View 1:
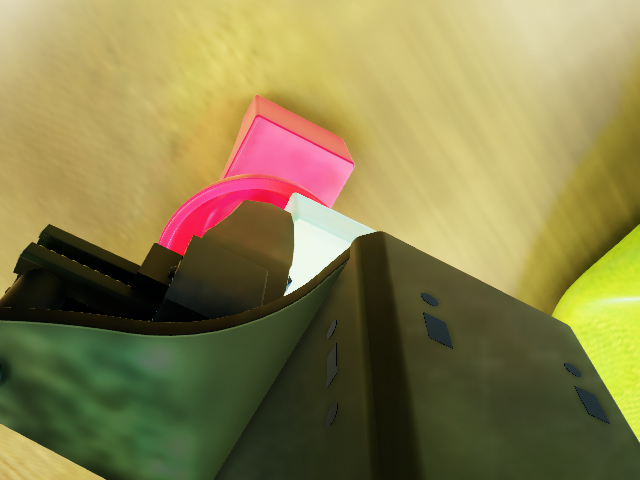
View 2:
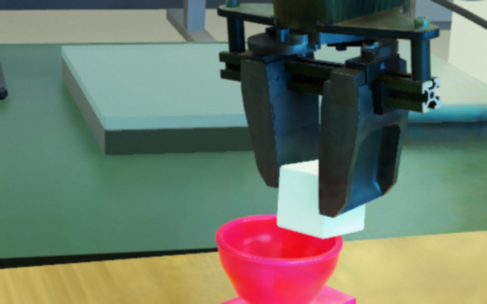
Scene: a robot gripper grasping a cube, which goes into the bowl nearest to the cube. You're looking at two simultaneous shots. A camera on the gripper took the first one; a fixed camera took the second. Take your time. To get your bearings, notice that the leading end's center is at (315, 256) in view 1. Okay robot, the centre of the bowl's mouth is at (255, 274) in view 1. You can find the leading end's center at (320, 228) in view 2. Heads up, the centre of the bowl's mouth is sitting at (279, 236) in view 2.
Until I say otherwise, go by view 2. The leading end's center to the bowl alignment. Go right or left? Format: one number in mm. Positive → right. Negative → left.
-14.8

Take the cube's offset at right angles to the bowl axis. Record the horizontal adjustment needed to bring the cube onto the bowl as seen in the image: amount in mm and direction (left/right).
14.8 mm left

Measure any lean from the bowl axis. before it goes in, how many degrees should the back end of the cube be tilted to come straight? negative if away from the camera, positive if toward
+7°

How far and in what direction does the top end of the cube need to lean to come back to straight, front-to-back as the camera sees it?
7° toward the camera

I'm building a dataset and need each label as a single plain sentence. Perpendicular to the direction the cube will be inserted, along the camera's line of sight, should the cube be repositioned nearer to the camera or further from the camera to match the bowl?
It should be repositioned nearer to the camera.
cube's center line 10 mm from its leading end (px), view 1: (317, 270)
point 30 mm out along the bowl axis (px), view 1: (256, 341)
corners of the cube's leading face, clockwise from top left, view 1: (293, 189), (383, 233), (335, 319), (247, 280)
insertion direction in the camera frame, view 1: [-0.09, -0.40, 0.91]
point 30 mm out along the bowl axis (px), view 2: (283, 159)
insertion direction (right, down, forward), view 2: [-0.04, 0.95, 0.30]
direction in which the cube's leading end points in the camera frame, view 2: [-0.05, 0.98, 0.18]
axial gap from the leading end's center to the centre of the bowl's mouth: 3.4 mm
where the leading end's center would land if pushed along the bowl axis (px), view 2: (319, 237)
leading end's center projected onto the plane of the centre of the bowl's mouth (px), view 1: (314, 250)
